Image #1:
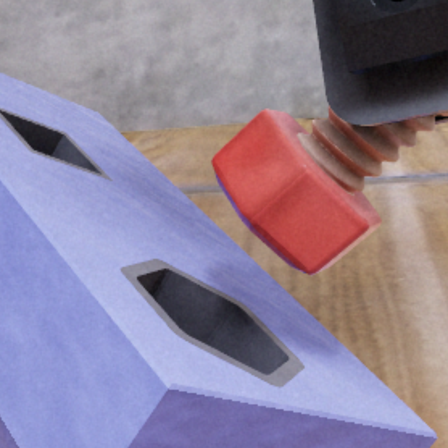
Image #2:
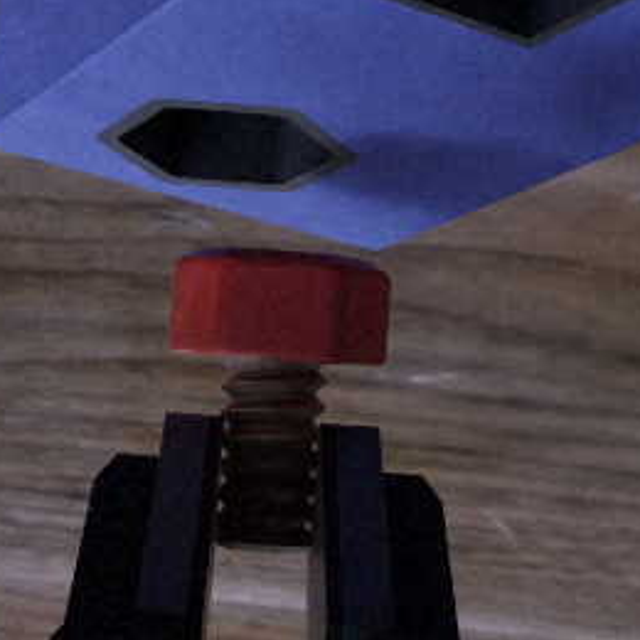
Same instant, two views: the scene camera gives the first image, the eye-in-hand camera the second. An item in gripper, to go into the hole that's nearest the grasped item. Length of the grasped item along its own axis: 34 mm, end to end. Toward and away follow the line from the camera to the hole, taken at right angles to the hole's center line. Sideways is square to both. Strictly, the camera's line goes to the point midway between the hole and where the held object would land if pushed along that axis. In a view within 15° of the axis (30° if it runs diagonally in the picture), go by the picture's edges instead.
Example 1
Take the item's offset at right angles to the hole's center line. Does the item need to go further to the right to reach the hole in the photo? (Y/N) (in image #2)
N
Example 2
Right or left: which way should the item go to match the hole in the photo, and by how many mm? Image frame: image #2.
Left, 8.0 mm
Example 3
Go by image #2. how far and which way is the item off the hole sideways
8.0 mm right
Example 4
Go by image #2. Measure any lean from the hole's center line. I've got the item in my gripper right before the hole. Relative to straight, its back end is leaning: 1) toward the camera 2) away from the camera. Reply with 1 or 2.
2
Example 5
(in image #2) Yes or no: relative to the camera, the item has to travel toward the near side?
No
